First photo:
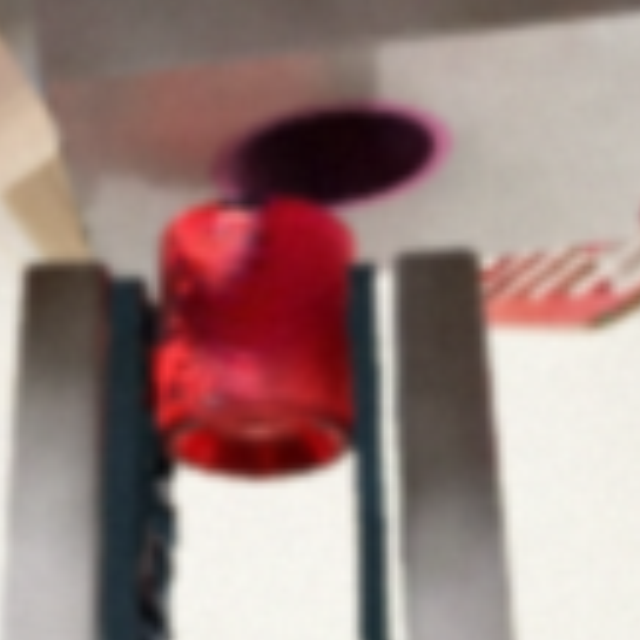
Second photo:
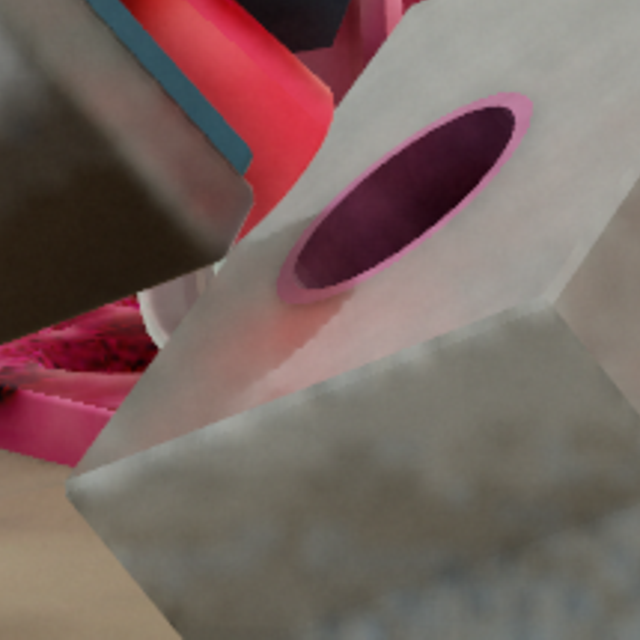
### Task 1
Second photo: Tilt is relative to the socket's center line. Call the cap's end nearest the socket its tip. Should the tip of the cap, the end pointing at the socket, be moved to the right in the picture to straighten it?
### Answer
No
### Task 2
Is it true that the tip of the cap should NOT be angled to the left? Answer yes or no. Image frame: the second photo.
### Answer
no
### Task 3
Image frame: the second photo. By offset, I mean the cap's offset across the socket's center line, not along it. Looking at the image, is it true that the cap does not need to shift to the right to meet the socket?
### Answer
No
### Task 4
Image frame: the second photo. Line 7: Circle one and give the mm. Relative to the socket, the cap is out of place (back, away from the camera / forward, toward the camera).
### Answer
Forward, toward the camera, 2.7 mm
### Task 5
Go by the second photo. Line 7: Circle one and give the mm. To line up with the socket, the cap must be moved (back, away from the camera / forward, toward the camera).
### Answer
Back, away from the camera, 2.7 mm
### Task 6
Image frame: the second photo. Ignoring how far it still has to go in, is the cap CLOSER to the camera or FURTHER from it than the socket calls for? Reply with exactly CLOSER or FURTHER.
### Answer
CLOSER
